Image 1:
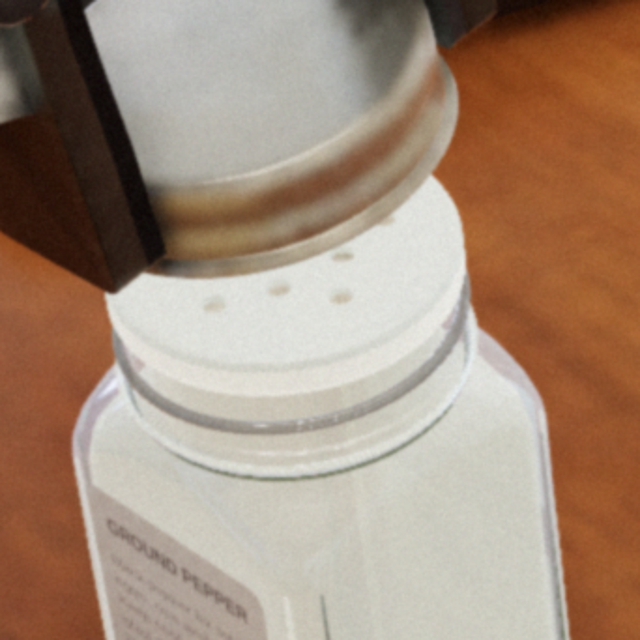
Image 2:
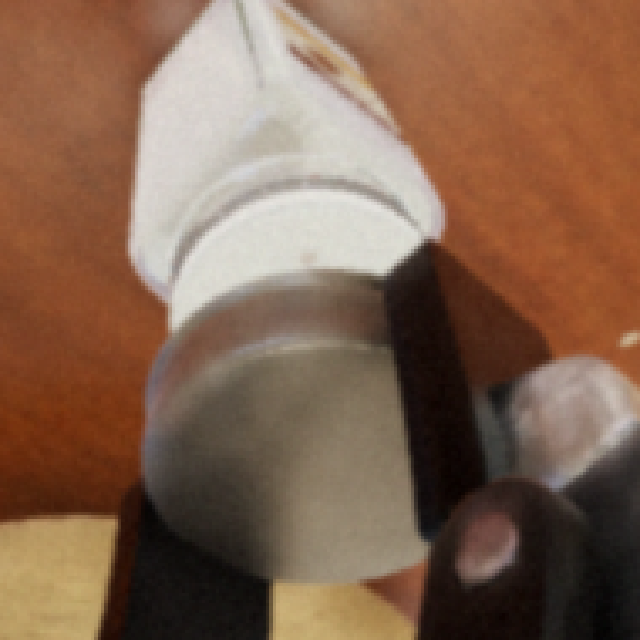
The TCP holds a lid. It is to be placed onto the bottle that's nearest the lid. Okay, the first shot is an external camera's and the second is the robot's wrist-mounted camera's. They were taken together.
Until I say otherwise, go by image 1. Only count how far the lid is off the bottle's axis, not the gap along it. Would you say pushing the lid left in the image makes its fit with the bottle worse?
Yes

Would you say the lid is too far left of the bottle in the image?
Yes

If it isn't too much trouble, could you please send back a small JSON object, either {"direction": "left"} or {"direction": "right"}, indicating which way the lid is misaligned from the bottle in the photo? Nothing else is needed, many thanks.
{"direction": "left"}

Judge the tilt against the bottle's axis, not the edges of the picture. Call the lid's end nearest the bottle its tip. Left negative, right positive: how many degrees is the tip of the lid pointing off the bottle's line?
6.8°

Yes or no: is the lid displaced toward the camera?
Yes

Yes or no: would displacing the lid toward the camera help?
No

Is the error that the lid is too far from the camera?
No
